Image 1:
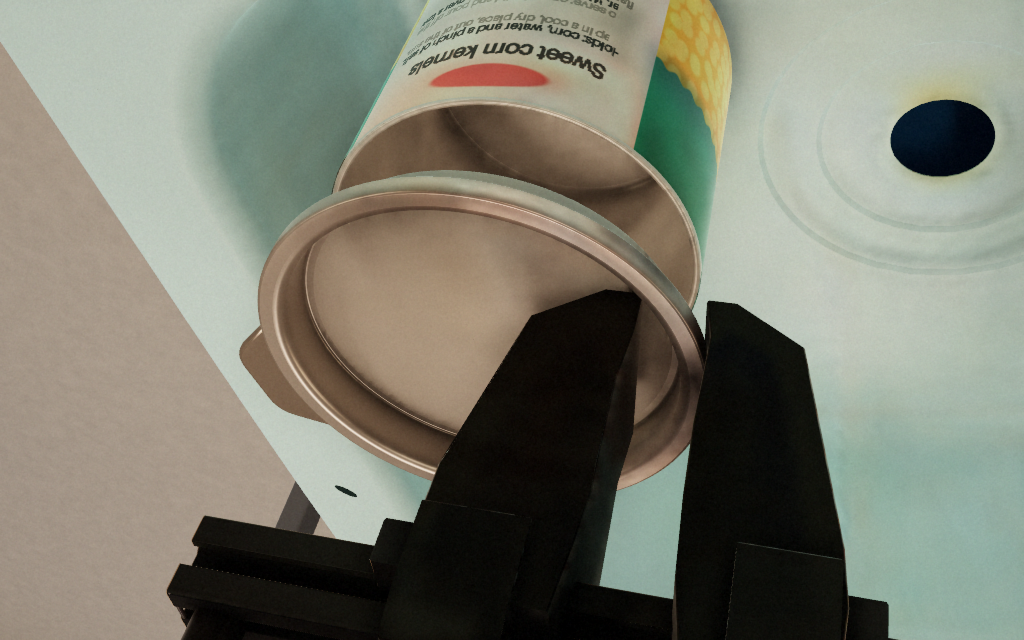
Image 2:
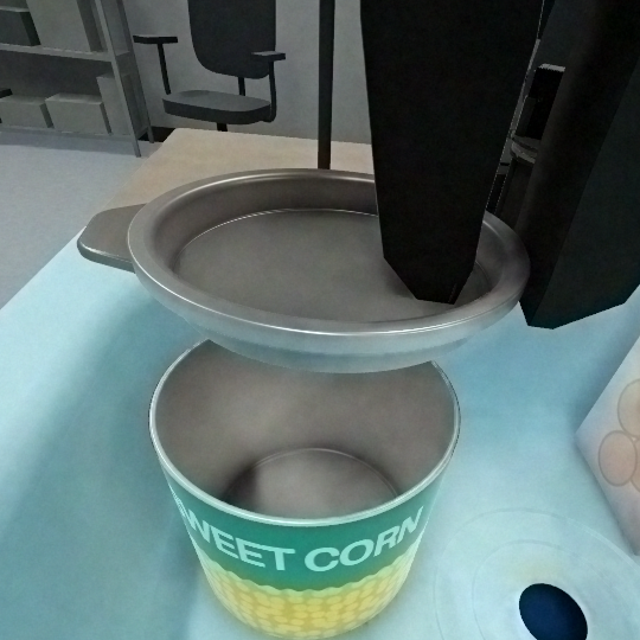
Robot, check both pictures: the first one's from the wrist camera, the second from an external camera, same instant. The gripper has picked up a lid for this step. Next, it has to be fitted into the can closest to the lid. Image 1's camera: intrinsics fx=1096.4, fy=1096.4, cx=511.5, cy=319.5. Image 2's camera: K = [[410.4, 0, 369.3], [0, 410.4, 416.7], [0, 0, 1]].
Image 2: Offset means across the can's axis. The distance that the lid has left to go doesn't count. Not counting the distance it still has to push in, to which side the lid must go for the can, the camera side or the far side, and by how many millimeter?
To the camera side, 7 mm.
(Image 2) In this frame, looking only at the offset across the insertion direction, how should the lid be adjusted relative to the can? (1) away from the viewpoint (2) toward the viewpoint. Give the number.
2
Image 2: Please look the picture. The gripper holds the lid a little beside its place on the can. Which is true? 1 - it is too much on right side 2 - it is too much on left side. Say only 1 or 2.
1
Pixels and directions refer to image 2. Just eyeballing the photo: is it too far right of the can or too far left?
It's too far right.
